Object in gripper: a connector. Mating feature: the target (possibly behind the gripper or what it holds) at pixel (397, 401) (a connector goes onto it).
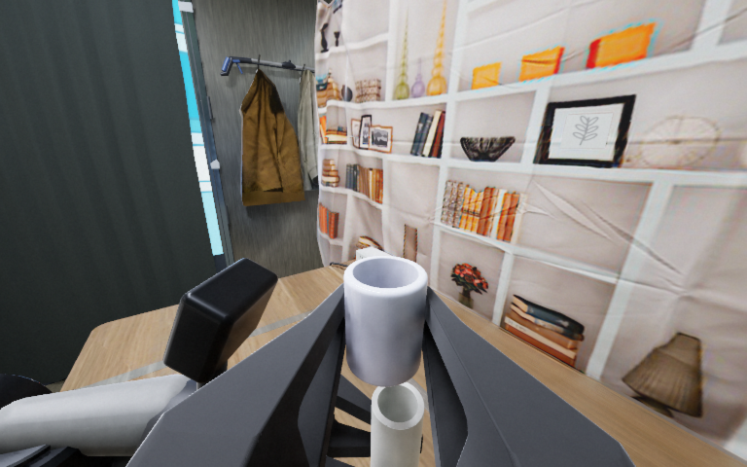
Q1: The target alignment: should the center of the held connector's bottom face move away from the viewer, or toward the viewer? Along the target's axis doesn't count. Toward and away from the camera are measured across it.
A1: away
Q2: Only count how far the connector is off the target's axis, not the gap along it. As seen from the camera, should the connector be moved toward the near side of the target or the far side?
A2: far
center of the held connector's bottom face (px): (383, 355)
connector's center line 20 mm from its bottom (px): (384, 318)
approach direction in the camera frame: [-0.01, 0.95, 0.30]
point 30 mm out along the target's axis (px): (400, 352)
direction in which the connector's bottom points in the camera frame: [-0.01, 0.95, 0.31]
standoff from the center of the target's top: 2.94 cm
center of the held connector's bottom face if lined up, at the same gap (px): (400, 353)
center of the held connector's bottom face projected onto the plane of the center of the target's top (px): (381, 404)
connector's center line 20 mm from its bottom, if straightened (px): (384, 317)
